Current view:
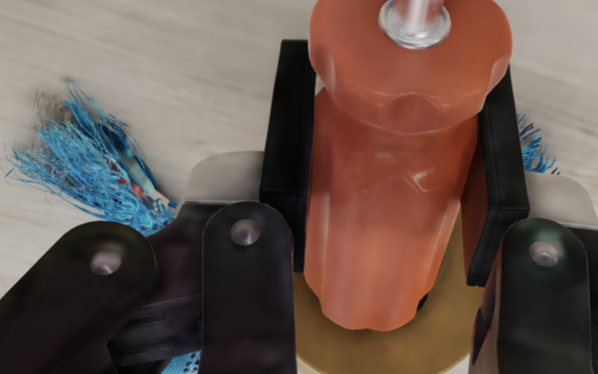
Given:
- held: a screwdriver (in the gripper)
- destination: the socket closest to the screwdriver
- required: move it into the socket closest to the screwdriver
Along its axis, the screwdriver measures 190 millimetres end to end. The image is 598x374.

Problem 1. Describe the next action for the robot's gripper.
Swing the screwdriver's rear end 2° left and 13° down in the image, pivoting on its leading end. Move the screwdriver 3.3 mm right and 6.3 mm up in the image. Then slide it straight in.

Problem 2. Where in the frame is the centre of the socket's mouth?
[380, 256]

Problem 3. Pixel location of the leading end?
[368, 277]

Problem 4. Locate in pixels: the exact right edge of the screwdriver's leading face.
[425, 278]

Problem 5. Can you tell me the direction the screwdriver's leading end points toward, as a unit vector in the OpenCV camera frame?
[-0.05, 0.60, 0.80]

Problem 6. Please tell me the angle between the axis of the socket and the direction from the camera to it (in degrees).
14°

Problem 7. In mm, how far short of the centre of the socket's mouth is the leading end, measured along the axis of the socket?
Can't tell exactly from nearly end-on: roughly 2 to 22 mm. A side view would help.

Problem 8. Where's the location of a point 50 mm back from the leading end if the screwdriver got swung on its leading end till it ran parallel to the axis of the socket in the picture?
[381, 216]

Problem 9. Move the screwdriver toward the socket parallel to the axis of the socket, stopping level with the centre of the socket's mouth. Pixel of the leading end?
[367, 282]

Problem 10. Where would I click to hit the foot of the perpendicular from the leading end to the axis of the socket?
[381, 251]

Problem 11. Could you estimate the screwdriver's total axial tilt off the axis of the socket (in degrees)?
13°
